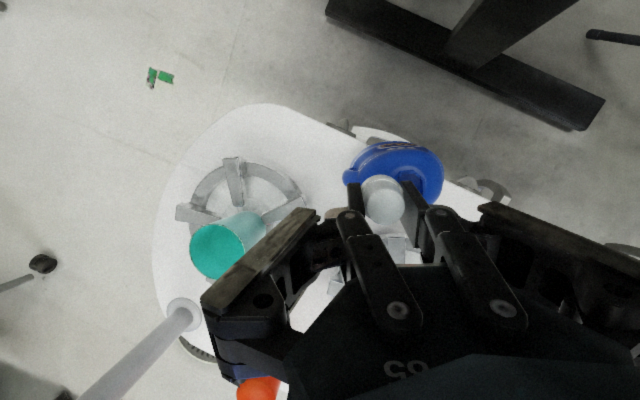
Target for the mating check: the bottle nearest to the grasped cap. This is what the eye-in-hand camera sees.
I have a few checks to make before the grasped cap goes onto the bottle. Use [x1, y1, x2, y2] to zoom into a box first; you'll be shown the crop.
[310, 120, 470, 280]
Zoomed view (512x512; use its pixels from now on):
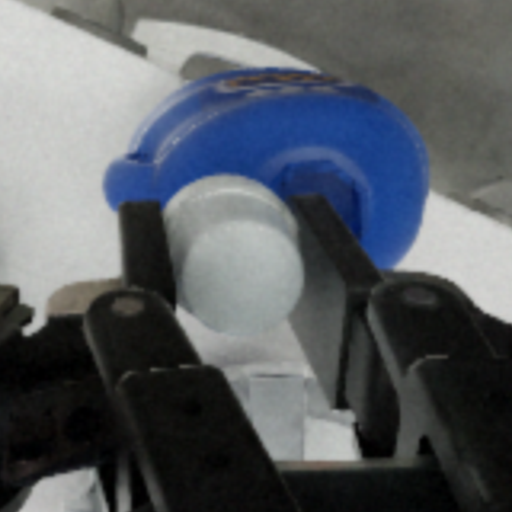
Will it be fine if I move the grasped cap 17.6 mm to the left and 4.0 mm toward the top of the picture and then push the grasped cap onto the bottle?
No. That move goes the wrong way. Swing the grasped cap's back end 5° to the left and 4° toward the top of the picture, pivoting on its leading end. Move the grasped cap 17.6 mm to the right and 4.0 mm toward the top of the picture. Then slide it straight on.
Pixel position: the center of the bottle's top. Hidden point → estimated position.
[317, 214]
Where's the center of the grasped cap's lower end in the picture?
[222, 242]
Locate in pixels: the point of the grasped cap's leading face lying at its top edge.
[225, 173]
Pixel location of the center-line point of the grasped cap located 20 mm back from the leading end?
[238, 274]
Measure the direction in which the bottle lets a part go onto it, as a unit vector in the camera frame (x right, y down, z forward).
[0.14, -0.20, 0.97]
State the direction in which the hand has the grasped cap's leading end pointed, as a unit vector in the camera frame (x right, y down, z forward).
[0.06, -0.26, 0.96]
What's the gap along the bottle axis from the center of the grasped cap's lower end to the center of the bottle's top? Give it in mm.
Unclear when looking along the axis: about 3 to 22 mm. A side view would settle it.
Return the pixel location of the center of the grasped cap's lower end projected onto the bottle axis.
[324, 222]
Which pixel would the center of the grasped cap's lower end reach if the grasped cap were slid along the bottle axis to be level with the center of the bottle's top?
[220, 233]
